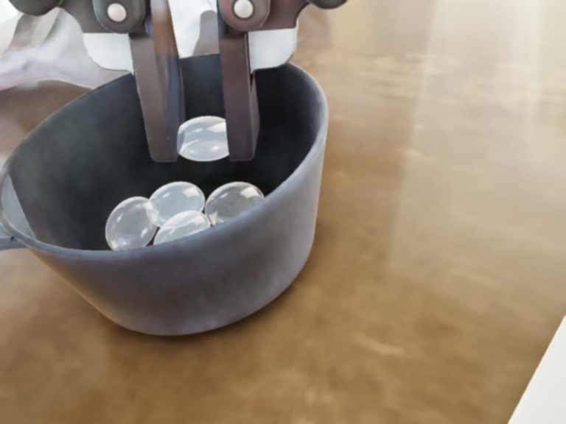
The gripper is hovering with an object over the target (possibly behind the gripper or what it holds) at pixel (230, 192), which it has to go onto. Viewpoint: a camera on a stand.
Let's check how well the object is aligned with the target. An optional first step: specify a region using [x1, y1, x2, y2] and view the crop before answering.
[150, 110, 280, 240]
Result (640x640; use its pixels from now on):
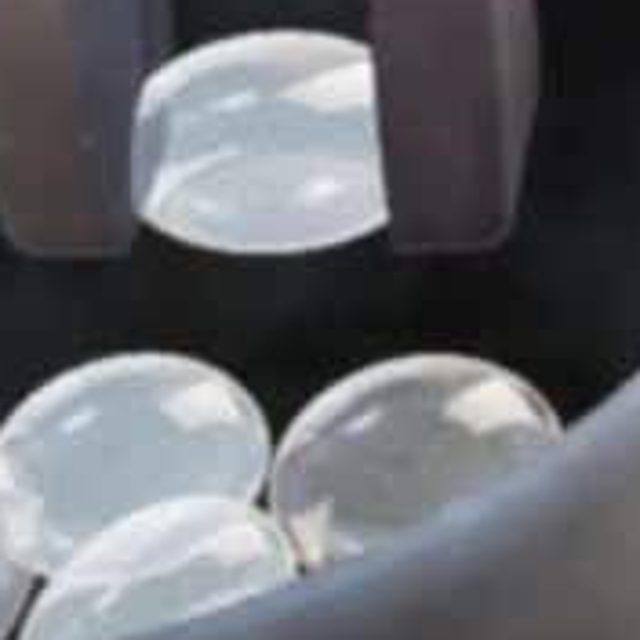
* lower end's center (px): (283, 197)
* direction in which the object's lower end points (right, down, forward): [0.03, 0.84, 0.53]
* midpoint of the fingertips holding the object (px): (279, 165)
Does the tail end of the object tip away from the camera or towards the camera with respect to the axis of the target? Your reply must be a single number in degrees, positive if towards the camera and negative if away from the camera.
-6
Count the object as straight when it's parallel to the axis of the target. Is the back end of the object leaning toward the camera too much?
No
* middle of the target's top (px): (394, 405)
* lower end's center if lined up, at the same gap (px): (324, 182)
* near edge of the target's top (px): (412, 459)
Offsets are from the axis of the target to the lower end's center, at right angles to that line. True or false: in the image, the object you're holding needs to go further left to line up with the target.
False
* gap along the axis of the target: 17.3 mm
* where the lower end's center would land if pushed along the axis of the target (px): (356, 420)
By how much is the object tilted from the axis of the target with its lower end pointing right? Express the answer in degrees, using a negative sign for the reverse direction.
-11
